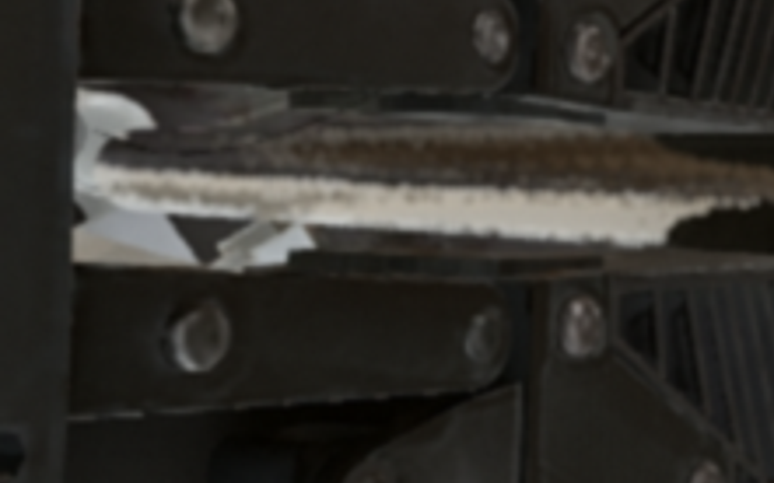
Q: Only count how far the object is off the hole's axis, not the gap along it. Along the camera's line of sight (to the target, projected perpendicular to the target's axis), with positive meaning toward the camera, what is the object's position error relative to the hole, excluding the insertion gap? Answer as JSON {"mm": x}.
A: {"mm": 4.8}
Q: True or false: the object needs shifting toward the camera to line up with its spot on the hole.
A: False
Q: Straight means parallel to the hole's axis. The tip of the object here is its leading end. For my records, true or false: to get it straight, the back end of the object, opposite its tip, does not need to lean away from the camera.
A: False
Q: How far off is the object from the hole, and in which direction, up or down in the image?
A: 3.4 mm down
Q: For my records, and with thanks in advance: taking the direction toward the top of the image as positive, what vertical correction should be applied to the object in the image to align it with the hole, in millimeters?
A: +3.4 mm
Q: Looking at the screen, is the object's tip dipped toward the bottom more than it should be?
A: Yes
